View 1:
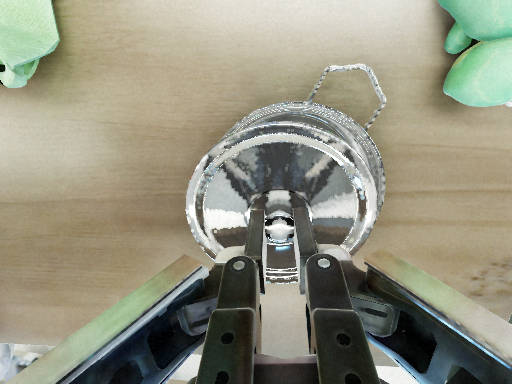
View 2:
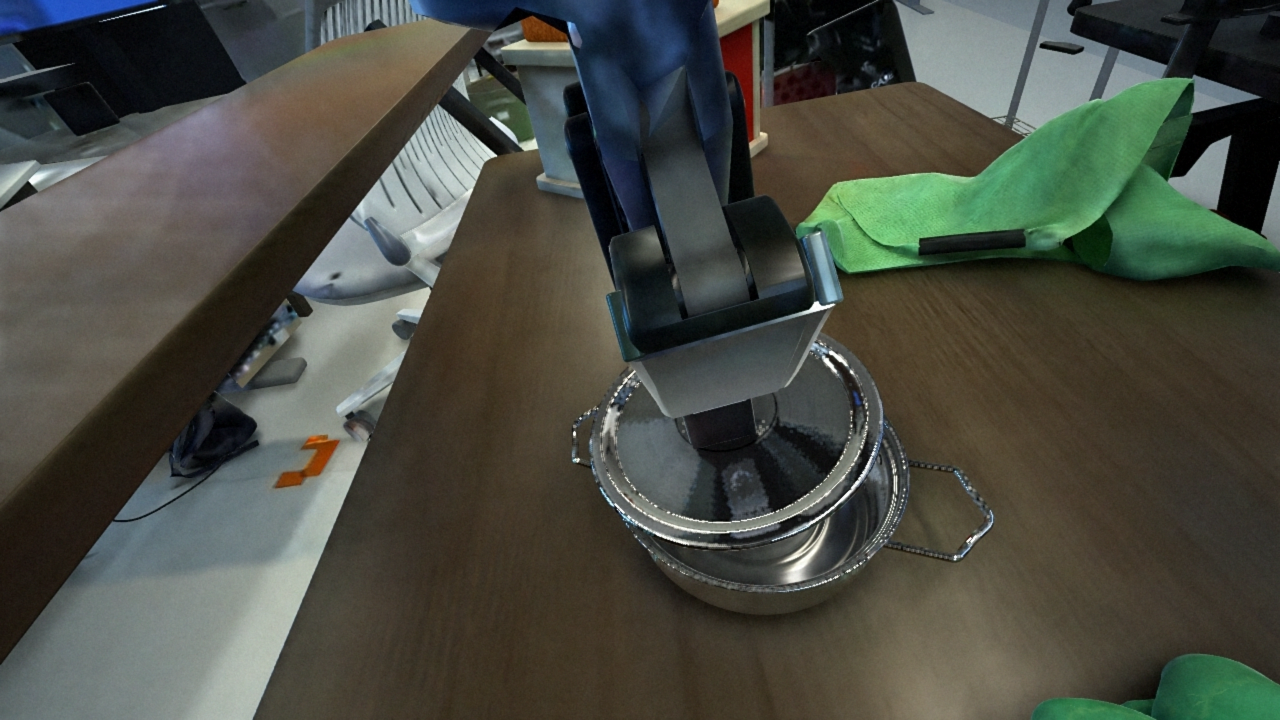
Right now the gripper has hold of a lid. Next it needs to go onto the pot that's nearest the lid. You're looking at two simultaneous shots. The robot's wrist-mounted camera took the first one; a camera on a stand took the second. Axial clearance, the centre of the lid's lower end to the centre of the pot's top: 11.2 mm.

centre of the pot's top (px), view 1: x=292, y=195
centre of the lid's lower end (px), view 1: x=279, y=214
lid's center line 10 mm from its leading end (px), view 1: x=279, y=225
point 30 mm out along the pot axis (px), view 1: x=296, y=220
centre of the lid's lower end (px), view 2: x=726, y=417
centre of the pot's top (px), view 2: x=751, y=451
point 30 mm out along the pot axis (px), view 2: x=749, y=390
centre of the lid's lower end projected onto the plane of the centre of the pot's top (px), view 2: x=728, y=438
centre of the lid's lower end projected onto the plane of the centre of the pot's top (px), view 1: x=278, y=206
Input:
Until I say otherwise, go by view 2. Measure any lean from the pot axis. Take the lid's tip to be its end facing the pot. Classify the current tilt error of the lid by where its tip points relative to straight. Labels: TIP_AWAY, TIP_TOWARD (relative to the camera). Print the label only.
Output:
TIP_AWAY
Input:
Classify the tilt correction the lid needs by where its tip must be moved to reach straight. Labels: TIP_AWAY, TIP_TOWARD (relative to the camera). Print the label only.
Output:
TIP_TOWARD
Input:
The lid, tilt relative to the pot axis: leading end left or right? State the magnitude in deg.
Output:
right, 8°
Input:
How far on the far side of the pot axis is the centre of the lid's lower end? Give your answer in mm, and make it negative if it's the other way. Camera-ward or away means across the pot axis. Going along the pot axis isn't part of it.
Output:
6
